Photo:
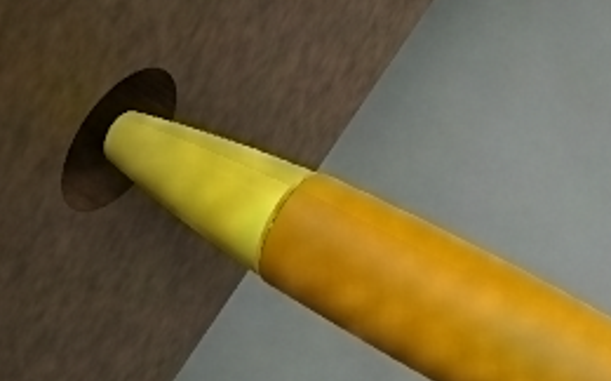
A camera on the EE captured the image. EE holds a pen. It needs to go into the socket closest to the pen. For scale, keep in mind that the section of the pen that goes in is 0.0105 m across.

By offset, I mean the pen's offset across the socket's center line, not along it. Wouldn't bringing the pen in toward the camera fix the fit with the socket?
No

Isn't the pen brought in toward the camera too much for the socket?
Yes

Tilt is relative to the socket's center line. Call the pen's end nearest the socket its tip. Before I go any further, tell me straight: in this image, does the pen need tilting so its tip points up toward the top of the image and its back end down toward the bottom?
Yes
